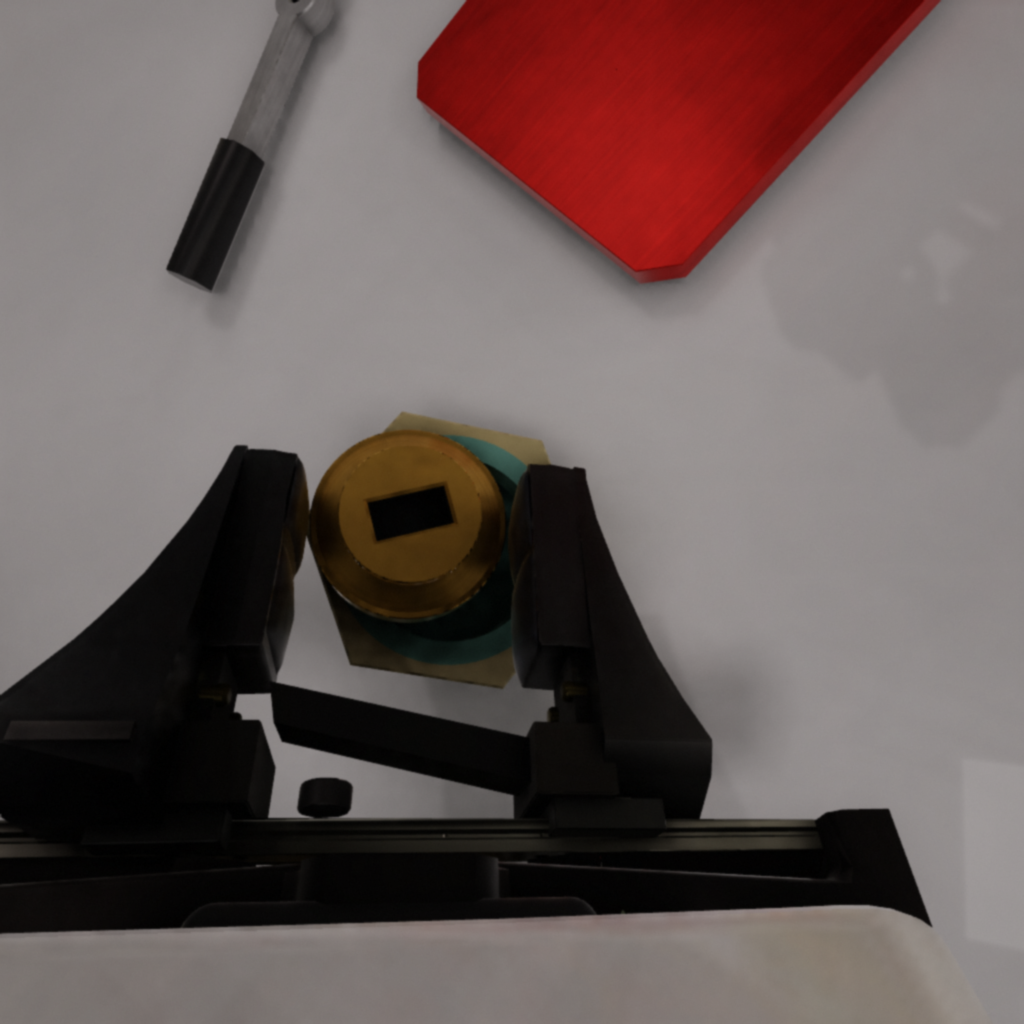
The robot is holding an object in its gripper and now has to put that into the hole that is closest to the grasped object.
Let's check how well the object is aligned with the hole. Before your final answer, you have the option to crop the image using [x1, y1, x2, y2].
[200, 310, 620, 730]
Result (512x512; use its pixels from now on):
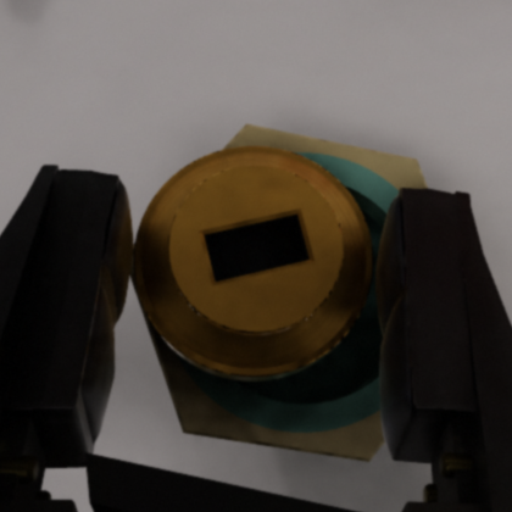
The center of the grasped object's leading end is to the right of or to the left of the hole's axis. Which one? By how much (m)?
left, 0.010 m
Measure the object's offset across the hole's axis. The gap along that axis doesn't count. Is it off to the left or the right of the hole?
left
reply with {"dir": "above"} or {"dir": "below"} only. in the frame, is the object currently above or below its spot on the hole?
{"dir": "above"}
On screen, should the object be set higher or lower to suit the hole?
lower
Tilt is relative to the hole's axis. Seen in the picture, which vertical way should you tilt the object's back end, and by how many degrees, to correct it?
Down, 4°
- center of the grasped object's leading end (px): (255, 268)
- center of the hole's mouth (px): (306, 288)
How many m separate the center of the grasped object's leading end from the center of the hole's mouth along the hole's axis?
Unclear when looking along the axis: probably 0.000 to 0.016 m. A side view would settle it.
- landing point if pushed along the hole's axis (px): (255, 269)
